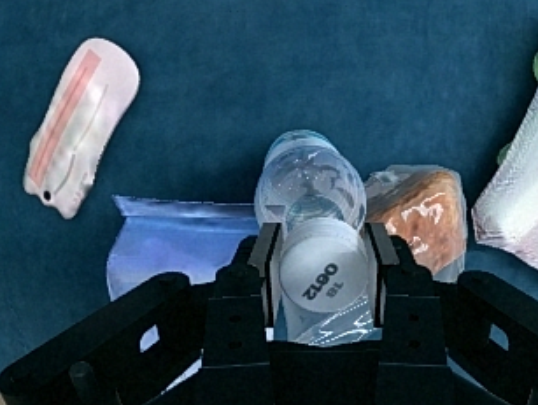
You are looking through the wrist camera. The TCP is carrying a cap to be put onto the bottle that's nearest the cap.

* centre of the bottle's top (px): (317, 234)
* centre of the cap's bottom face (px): (323, 254)
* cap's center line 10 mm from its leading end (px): (323, 268)
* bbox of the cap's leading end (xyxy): [281, 215, 365, 290]
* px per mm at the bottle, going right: 2.4
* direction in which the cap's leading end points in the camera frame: [-0.03, -0.33, 0.94]
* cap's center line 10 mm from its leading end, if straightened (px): (326, 265)
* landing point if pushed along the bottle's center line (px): (318, 233)
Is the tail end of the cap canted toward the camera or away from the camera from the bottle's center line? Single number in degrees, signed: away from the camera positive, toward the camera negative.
4
